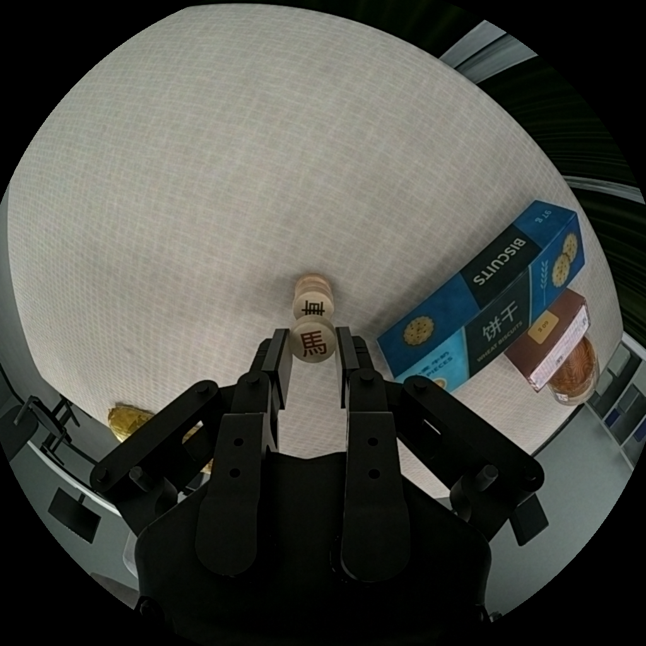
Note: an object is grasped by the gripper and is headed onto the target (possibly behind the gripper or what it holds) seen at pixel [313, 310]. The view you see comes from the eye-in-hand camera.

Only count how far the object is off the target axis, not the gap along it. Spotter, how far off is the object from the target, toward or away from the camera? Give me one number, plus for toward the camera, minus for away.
-6 mm
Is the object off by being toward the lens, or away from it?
Away from the lens, 6 mm.
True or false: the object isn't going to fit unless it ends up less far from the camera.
True
